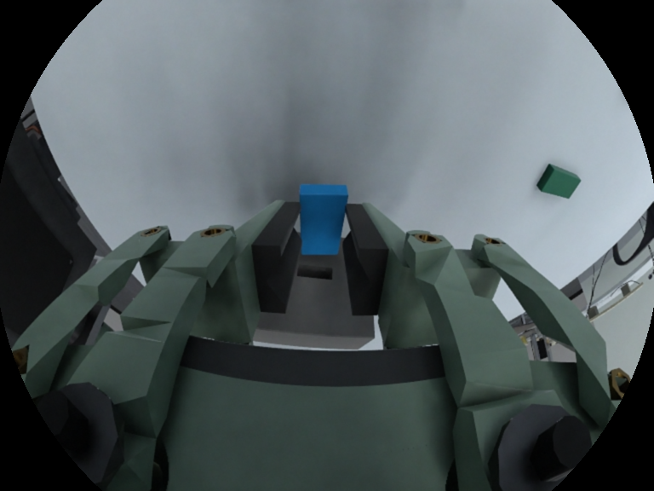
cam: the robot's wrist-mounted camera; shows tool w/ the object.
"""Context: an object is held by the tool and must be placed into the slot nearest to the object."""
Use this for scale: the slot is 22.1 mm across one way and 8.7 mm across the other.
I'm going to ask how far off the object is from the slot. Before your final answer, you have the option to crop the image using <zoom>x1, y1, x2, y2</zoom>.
<zoom>250, 150, 410, 310</zoom>
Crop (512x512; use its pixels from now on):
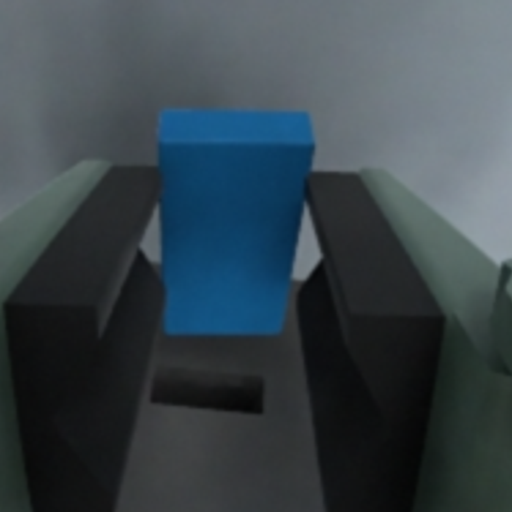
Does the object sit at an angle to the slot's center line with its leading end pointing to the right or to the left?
right
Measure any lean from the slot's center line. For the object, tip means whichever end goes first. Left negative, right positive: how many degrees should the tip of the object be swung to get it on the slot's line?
-5.1°
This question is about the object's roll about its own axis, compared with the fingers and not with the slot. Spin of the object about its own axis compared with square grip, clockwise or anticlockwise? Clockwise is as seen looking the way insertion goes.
anticlockwise
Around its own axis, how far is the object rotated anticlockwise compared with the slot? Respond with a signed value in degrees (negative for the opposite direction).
4.4
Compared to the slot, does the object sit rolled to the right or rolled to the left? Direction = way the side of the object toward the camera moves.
right
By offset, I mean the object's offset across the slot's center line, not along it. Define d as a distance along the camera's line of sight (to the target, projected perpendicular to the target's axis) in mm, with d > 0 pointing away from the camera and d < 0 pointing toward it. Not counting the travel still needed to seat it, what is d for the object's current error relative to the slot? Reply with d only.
3.7
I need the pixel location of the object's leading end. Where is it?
[222, 318]
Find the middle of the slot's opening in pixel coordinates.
[208, 389]
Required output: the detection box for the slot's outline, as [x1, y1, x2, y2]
[149, 364, 264, 414]
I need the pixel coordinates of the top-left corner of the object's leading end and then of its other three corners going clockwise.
[164, 302], [278, 302], [281, 335], [163, 335]
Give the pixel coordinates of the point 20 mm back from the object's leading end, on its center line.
[227, 244]
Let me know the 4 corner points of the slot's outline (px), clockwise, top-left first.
[153, 364], [264, 376], [263, 414], [149, 402]
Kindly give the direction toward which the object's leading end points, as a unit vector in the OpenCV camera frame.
[-0.07, 0.60, 0.80]
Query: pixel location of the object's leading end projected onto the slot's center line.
[220, 336]
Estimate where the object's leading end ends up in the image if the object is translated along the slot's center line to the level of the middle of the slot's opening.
[209, 373]
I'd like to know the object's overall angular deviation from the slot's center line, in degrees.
5.2
